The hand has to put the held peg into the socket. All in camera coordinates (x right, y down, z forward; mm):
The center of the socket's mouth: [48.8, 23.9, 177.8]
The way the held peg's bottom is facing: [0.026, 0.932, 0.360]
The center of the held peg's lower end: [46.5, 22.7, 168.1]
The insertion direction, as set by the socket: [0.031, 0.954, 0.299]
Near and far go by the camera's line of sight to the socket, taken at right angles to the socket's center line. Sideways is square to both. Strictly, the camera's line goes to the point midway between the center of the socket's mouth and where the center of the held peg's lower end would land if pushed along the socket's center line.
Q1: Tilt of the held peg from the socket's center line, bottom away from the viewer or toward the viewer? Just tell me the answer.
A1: away
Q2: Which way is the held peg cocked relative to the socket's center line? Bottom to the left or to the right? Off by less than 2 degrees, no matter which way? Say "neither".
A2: neither
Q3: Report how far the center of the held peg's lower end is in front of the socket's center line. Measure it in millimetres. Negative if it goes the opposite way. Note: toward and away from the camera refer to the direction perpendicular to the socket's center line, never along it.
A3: 9.1
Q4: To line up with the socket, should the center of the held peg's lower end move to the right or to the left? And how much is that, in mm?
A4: left, 0.4 mm
